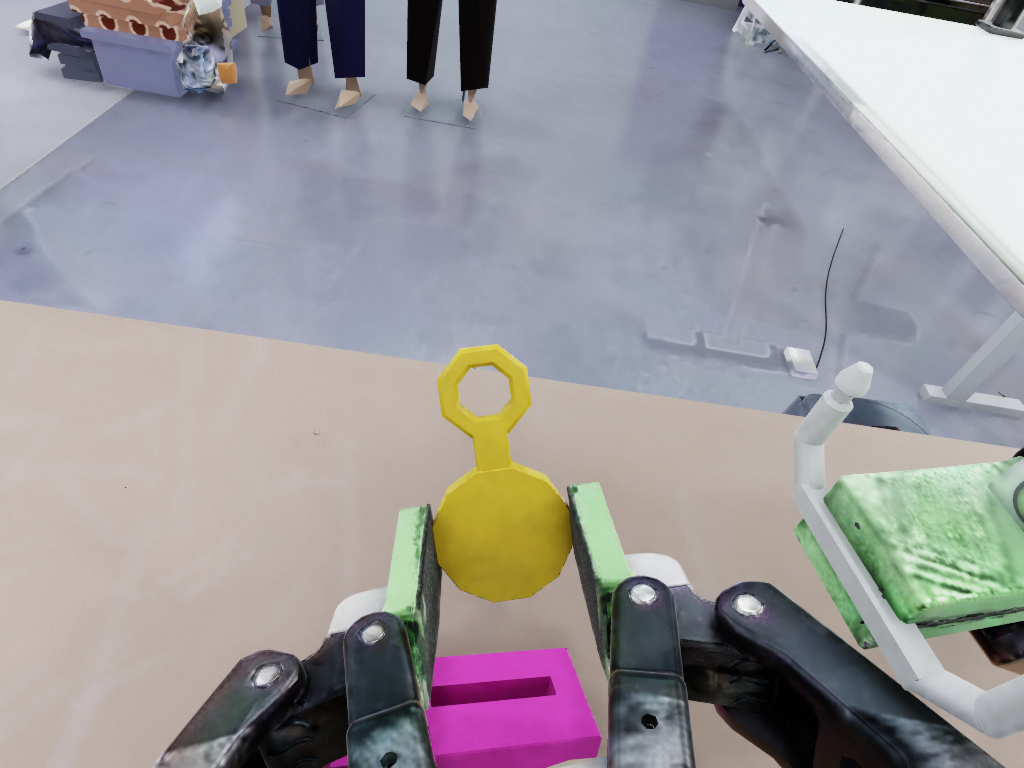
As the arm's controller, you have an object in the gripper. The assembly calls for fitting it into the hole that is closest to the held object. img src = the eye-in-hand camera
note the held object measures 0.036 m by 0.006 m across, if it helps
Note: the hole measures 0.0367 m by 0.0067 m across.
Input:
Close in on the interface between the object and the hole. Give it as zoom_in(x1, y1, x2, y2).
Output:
zoom_in(170, 238, 700, 768)
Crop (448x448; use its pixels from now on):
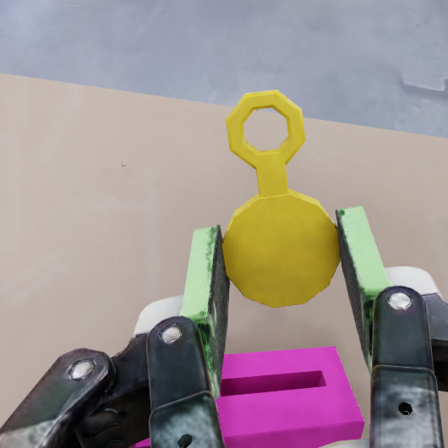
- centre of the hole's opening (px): (273, 382)
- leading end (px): (288, 301)
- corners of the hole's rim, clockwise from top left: (218, 379), (321, 370), (327, 386), (220, 396)
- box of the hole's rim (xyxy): [218, 370, 327, 396]
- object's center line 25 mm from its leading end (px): (278, 227)
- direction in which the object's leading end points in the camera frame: [0.12, 0.98, 0.15]
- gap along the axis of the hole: 35 mm
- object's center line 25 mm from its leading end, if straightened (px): (299, 235)
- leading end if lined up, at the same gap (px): (286, 302)
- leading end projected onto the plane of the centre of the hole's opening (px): (274, 381)
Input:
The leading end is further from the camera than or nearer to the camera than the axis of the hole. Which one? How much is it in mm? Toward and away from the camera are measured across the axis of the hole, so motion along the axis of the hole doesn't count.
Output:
further, 1 mm
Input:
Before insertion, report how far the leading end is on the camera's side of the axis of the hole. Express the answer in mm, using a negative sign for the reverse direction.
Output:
-1
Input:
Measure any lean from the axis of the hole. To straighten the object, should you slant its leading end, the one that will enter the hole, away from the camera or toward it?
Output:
away
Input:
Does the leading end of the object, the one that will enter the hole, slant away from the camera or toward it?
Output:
toward
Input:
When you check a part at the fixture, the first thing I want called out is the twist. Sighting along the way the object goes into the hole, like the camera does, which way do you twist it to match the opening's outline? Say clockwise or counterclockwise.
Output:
counterclockwise
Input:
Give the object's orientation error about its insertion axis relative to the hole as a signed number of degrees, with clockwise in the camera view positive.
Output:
10°
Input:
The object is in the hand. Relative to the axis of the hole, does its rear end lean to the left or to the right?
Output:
left
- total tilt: 19 deg
